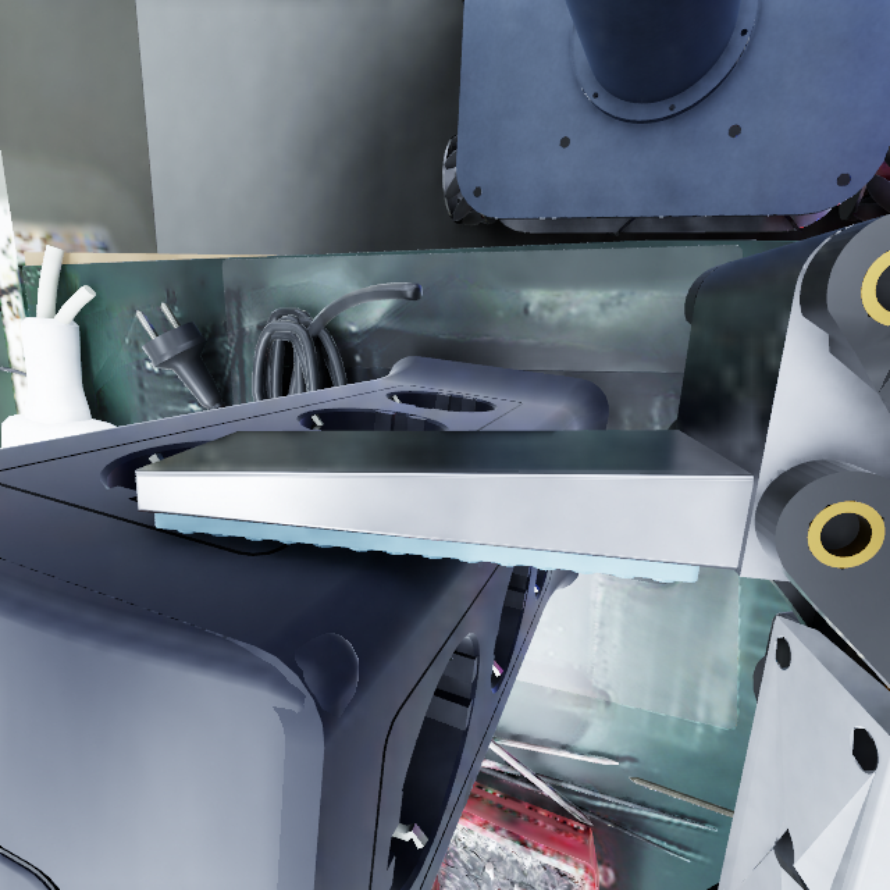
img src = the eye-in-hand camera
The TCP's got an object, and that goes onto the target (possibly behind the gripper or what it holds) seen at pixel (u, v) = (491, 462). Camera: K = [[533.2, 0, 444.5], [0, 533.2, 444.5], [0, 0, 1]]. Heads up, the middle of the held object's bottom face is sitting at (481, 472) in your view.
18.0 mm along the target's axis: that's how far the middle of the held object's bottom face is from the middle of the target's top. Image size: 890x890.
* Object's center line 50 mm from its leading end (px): (447, 499)
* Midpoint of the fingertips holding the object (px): (147, 750)
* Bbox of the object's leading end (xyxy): [373, 352, 614, 596]
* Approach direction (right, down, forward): [0.40, -0.22, 0.89]
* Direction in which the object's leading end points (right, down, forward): [0.33, -0.17, 0.93]
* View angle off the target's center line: 24°
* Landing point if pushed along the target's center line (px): (493, 462)

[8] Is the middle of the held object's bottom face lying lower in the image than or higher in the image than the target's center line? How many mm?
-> Lower, 0.2 mm

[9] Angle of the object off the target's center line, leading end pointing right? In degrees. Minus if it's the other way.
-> -4

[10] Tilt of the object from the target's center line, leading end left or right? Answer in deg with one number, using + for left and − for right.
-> 4

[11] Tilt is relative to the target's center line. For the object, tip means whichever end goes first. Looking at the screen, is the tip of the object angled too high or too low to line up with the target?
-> Too low

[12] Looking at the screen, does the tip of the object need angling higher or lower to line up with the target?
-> Higher
